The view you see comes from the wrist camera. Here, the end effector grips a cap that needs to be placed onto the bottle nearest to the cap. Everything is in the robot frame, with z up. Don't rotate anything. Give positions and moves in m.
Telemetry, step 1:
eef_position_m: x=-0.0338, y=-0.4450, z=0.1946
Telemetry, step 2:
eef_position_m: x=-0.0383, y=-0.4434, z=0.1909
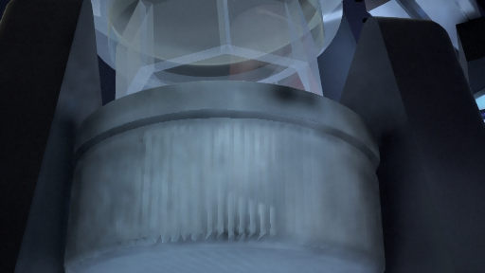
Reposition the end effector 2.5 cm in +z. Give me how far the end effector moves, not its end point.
x=0.0000, y=0.0000, z=0.0250

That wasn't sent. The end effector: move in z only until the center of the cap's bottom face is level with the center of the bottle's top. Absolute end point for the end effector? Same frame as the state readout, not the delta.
x=-0.0383, y=-0.4434, z=0.1815
